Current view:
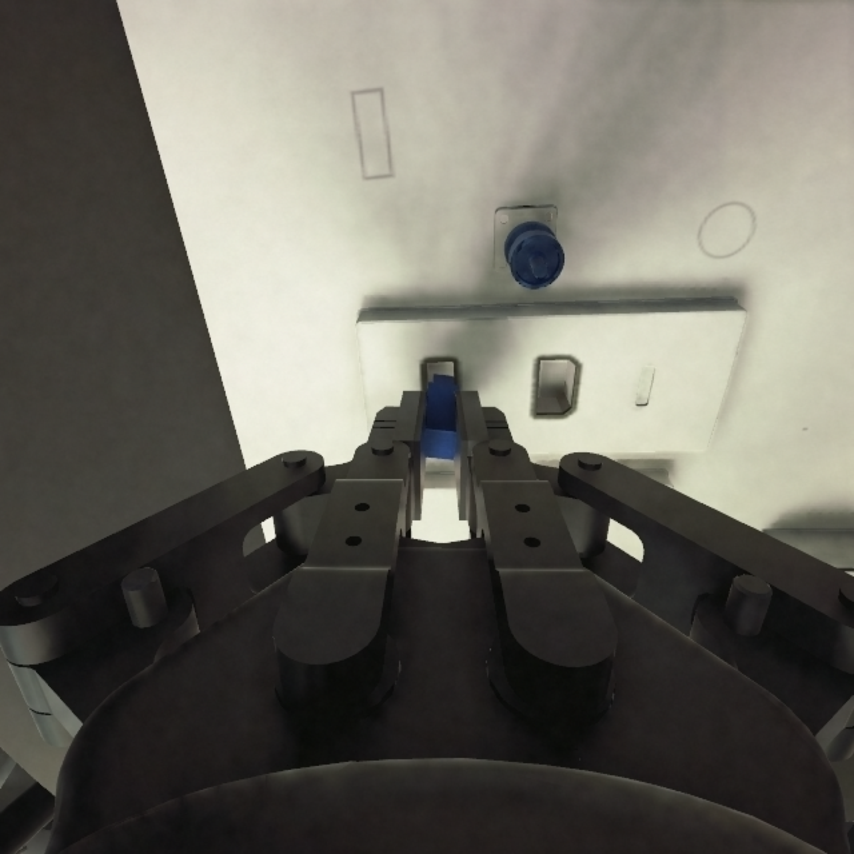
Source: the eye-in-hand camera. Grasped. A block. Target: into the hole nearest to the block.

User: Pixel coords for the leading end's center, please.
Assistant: (440, 399)
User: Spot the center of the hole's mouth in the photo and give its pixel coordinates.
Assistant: (441, 390)
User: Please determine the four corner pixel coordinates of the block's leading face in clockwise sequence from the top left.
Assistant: (433, 373), (453, 375), (447, 423), (428, 422)
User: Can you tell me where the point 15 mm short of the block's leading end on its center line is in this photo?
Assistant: (440, 423)
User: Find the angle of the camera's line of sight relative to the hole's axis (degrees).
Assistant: 28
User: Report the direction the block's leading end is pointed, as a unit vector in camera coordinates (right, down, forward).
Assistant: [0.03, -0.53, 0.85]
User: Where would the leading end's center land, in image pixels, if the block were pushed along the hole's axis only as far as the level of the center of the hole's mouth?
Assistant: (440, 394)
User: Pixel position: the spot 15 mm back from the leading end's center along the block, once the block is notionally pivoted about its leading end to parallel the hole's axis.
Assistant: (440, 424)
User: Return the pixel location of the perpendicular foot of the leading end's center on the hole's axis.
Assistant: (441, 395)
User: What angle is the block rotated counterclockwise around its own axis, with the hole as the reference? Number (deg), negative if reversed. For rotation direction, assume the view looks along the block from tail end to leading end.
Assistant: -6
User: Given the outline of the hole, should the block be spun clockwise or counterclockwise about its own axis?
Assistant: counterclockwise
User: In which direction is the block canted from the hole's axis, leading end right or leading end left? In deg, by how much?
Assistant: 0°
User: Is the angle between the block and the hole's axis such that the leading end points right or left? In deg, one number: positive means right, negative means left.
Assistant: 0
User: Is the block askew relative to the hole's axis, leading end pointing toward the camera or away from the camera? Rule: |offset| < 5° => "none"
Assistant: none
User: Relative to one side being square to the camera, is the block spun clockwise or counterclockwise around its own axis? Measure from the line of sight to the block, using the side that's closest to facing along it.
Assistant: clockwise
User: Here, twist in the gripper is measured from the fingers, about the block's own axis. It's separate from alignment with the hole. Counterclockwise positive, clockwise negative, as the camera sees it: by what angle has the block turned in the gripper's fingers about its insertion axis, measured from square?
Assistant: -5°
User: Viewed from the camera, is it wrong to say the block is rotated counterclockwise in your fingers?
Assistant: Yes
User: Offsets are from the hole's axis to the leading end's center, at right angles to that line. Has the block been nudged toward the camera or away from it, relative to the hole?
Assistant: Away from it
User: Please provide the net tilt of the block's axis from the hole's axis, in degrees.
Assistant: 1
